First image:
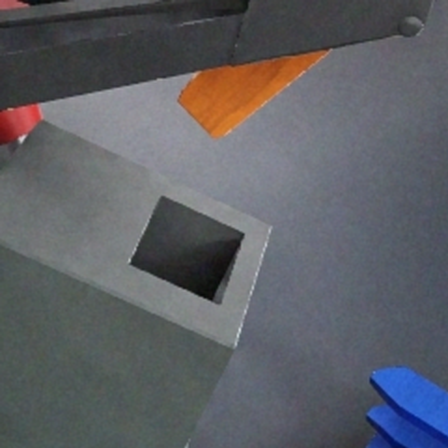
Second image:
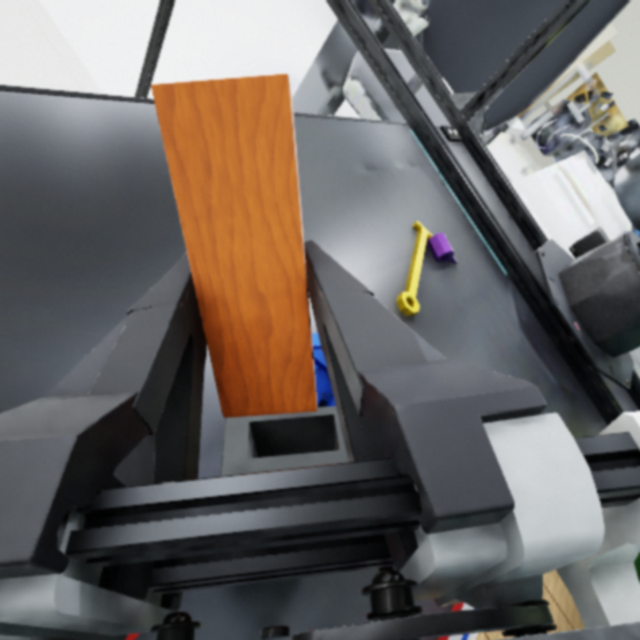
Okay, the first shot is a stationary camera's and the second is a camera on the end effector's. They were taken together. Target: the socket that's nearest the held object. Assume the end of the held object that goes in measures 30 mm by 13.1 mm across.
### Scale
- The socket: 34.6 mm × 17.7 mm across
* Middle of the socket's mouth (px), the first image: (189, 247)
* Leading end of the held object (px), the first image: (210, 98)
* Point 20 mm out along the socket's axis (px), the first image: (233, 156)
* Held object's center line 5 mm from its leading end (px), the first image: (229, 81)
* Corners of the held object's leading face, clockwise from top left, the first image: (205, 59), (242, 98), (215, 142), (174, 99)
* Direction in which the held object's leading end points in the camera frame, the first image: [-0.75, 0.62, 0.25]
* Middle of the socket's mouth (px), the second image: (292, 435)
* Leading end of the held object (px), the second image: (271, 408)
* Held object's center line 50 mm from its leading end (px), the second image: (249, 248)
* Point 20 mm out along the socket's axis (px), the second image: (288, 401)
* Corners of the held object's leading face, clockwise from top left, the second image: (229, 404), (317, 398), (317, 412), (223, 419)
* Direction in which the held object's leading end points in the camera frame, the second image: [0.07, 0.90, 0.42]
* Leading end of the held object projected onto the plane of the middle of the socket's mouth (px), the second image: (279, 453)
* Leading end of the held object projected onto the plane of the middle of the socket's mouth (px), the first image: (154, 218)
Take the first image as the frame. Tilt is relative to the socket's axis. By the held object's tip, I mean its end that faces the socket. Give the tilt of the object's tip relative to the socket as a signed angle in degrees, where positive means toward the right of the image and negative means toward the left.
-21°
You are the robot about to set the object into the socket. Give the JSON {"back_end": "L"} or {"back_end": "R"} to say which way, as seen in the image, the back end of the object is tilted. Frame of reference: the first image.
{"back_end": "R"}
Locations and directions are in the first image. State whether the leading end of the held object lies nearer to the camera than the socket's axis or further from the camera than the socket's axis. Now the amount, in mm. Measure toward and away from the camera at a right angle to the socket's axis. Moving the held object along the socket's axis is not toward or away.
Further, 5.1 mm
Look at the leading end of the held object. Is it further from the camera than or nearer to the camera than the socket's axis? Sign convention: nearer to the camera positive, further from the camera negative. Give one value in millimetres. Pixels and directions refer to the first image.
-5.1
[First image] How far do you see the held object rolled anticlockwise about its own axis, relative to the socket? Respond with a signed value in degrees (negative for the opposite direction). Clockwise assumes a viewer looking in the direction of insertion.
-3
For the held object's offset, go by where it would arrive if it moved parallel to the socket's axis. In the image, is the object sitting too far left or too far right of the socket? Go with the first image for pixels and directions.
Left
